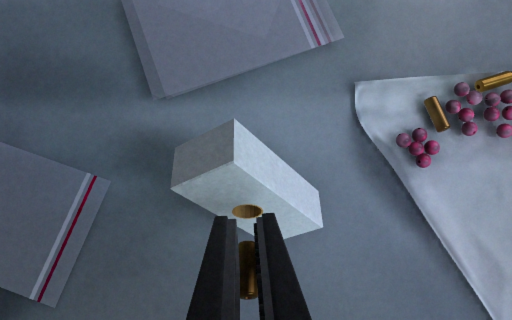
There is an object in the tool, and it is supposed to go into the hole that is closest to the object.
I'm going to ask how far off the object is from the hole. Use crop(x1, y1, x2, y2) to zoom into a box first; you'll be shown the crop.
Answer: crop(180, 160, 330, 310)
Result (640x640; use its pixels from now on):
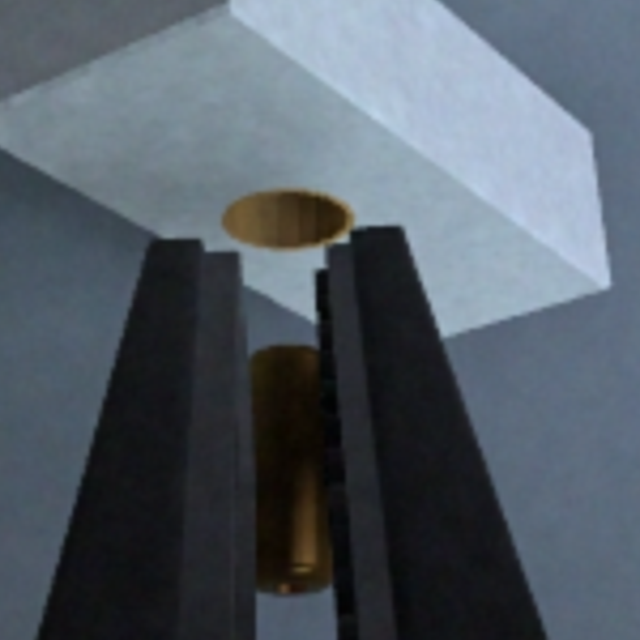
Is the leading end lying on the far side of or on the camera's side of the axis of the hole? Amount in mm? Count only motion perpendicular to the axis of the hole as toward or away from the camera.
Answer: Camera's side, 4 mm
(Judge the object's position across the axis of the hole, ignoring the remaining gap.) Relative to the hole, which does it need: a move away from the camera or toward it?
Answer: away
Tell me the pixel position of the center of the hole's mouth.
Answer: (288, 220)
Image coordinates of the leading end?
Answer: (289, 354)
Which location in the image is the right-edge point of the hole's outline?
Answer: (348, 219)
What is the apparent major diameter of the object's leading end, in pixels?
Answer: 84 px
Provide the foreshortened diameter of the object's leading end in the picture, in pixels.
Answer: 29 px
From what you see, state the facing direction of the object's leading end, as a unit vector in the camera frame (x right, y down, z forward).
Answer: [-0.02, -0.85, 0.53]
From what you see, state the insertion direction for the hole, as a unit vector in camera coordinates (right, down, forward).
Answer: [-0.03, -0.82, 0.57]
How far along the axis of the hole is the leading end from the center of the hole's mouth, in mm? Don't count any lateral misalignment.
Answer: 15 mm
